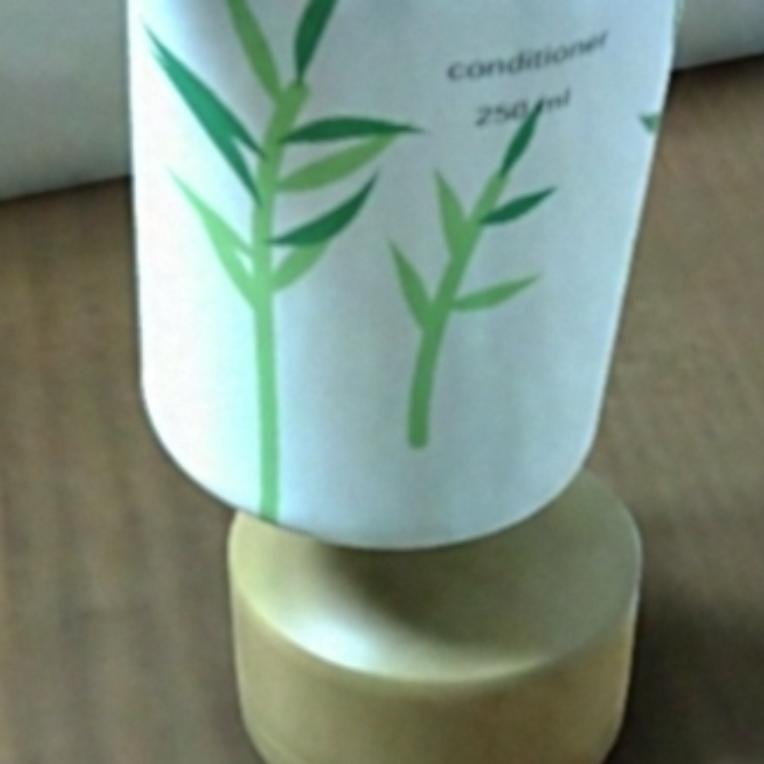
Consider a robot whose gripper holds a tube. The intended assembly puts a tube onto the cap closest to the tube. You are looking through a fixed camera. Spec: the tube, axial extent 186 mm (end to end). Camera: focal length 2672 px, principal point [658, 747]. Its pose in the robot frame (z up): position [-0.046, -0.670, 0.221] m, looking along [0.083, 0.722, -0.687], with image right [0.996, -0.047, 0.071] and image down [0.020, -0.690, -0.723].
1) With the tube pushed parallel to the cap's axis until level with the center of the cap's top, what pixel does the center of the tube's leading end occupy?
[372, 553]
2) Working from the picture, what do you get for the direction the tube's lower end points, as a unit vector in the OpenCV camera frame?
[-0.15, 0.66, 0.73]
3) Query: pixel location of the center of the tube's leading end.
[372, 399]
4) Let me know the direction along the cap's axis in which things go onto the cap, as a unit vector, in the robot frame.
[0.00, 0.00, -1.00]
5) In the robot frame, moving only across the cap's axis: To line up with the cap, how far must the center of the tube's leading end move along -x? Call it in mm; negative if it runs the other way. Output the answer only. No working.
-7.2
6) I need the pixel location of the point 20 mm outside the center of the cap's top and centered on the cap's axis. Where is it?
[438, 401]
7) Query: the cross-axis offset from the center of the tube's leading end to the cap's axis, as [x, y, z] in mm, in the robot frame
[7.2, 2.3, 0.0]
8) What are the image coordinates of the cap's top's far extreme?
[435, 418]
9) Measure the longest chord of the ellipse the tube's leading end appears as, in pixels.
450 px
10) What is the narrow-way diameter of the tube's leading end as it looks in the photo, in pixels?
292 px
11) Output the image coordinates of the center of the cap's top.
[436, 542]
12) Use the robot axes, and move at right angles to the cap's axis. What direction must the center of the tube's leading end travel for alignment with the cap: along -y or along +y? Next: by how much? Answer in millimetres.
+y, 2.3 mm
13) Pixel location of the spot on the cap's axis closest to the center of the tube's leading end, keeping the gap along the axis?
[439, 389]
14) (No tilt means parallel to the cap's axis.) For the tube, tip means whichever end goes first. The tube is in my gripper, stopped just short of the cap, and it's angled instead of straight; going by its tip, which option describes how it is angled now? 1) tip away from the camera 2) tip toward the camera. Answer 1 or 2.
1
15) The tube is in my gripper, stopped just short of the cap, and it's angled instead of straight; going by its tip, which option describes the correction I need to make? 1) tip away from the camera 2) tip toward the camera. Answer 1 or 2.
2
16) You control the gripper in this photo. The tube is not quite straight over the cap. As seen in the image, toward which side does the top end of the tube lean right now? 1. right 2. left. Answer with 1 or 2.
1
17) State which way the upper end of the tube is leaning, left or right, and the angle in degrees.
Right, 4.5 degrees
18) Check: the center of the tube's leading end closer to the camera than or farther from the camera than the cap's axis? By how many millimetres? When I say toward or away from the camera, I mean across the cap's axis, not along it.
closer, 2.2 mm
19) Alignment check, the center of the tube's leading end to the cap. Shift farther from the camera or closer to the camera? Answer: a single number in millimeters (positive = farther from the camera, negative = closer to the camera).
+2.2
